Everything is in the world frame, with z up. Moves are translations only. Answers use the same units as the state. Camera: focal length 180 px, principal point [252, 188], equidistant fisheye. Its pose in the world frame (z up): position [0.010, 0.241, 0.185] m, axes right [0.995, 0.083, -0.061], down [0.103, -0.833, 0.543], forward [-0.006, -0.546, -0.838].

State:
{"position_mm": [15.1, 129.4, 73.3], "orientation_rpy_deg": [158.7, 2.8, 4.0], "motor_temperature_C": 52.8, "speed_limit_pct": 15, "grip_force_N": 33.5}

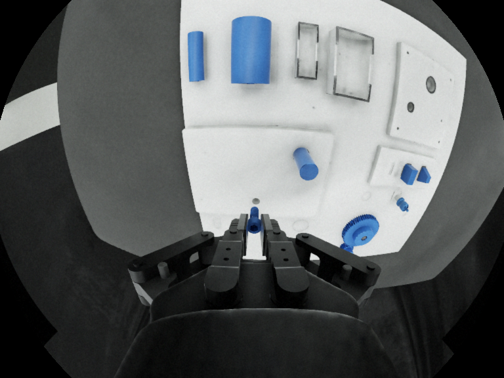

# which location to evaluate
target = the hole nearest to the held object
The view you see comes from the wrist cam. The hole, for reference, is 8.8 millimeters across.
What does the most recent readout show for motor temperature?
52.8 C
